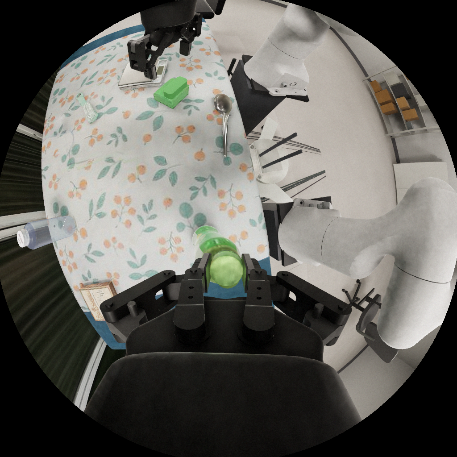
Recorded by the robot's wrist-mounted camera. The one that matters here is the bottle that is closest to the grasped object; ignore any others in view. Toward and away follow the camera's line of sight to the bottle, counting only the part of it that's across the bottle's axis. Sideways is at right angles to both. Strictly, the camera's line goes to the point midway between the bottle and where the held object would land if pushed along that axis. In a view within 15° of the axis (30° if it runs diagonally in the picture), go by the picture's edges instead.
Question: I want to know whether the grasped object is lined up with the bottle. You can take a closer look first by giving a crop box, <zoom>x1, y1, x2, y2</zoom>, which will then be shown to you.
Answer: <zoom>170, 220, 270, 320</zoom>
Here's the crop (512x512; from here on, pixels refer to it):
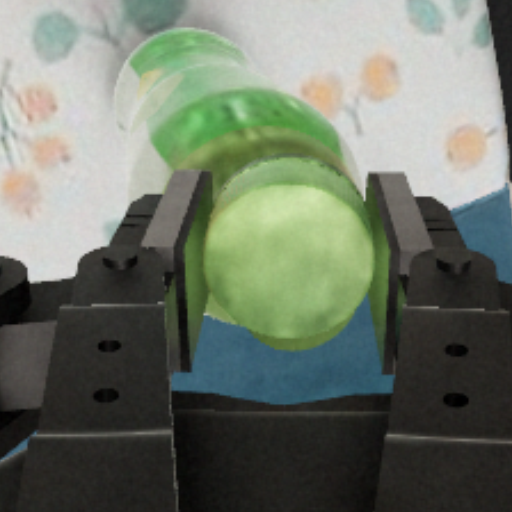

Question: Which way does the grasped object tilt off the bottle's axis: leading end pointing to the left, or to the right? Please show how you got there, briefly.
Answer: Leading end at [289, 229]
10 mm back along its center line: [288, 249]
If it were straight, that would be at [302, 249]
The difference has a component of 12.3 px to the left
At about 5.62 px/mm, that's 12.3 / 5.62 = 2.2 mm
Its tail end leans asin(2.2 / 10) = 13° that way, so its leading end points to the right
Answer: right

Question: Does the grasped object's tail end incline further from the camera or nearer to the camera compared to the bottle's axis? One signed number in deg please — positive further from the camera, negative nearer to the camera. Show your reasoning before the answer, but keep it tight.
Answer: Leading end at [289, 229]
10 mm back along its center line: [288, 249]
If it were straight, that would be at [302, 249]
The difference has a component of 6.0 px nearer to the camera
At about 5.0 px/mm, that's 6.0 / 5.0 = 1.2 mm
Its tail end leans asin(1.2 / 10) = 7° that way, so its leading end points further from the camera
Answer: -7

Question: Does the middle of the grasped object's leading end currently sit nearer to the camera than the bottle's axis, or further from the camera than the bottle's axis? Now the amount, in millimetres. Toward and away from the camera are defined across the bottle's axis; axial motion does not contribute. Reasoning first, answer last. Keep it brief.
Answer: Leading end at [289, 229], bottle at [300, 296]
Gap along the axis ≈ 4.3 mm
Pushed straight on, it lands at [284, 221]
Its miss has a component of 72.7 px nearer to the camera
Scale that way ≈ 4.48 px/mm
Offset = 72.7 / 4.48 = 16.2 mm
Answer: 16.2 mm nearer
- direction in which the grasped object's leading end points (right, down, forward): [0.01, -0.15, 0.99]
